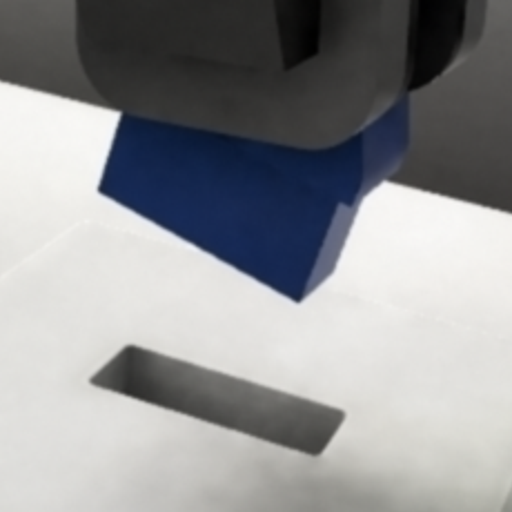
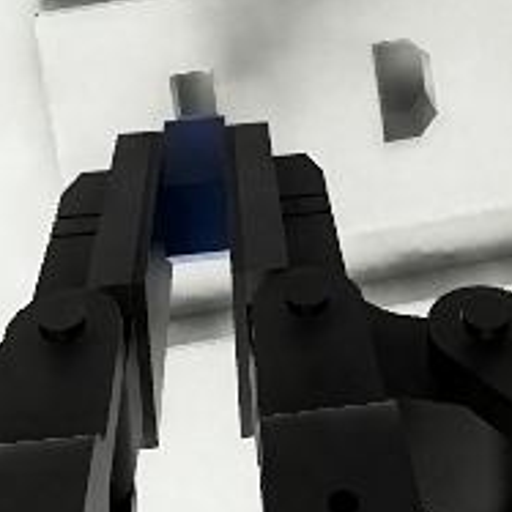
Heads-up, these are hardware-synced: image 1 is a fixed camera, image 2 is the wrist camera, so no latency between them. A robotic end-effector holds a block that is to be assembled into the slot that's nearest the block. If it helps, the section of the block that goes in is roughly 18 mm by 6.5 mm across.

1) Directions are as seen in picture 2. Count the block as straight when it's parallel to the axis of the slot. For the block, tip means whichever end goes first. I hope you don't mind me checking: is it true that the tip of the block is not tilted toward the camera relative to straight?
Yes
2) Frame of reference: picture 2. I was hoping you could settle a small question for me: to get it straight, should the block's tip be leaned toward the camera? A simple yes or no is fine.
Yes
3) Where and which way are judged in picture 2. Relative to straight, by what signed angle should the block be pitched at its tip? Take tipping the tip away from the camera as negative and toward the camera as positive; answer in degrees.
+12°
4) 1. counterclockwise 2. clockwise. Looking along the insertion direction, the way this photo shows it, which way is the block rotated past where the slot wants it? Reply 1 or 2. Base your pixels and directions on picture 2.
2
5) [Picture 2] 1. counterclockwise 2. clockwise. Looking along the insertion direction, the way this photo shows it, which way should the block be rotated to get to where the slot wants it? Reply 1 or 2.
1
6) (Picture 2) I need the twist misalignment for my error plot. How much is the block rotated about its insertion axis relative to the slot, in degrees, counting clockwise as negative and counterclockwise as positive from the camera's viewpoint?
-4°
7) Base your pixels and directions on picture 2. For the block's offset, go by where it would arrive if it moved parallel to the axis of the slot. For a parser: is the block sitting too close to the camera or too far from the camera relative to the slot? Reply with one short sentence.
It is too far from the camera.
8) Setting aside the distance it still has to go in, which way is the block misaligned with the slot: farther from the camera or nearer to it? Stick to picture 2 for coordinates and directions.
Farther
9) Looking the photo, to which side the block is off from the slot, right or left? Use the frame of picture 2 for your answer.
Right
